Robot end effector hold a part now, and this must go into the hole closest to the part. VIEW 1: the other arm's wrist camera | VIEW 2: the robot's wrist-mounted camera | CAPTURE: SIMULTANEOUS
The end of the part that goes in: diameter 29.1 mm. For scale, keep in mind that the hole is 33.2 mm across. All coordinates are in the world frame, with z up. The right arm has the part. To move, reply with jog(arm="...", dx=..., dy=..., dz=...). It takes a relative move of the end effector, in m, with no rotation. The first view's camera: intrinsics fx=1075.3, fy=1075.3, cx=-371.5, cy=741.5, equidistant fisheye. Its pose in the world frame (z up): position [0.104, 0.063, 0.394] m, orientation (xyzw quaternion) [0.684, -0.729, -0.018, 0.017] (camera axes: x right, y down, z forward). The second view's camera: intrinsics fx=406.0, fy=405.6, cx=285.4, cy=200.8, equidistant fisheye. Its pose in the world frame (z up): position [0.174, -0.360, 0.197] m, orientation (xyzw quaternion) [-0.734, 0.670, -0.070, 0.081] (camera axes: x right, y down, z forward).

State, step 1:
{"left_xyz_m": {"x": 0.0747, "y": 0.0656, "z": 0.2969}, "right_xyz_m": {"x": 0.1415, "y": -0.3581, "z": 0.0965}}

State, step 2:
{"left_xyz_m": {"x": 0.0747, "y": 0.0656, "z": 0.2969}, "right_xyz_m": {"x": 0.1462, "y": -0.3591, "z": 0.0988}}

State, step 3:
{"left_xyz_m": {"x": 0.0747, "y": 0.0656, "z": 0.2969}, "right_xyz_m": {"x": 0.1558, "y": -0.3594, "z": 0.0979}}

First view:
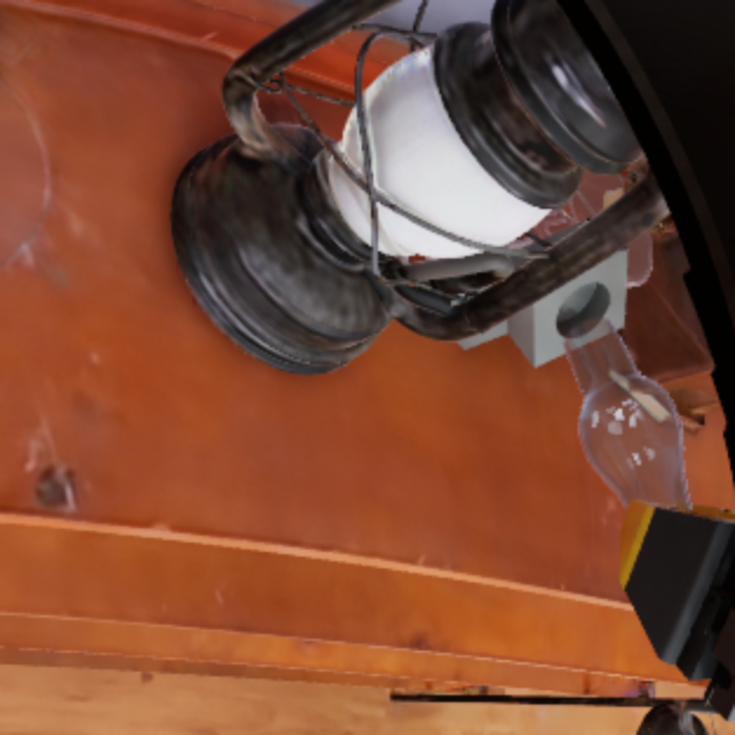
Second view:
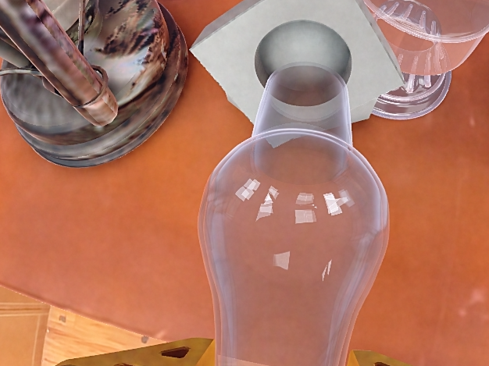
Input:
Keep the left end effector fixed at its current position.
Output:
jog(arm="left", dx=0.0000, dy=0.0000, dz=0.0000)
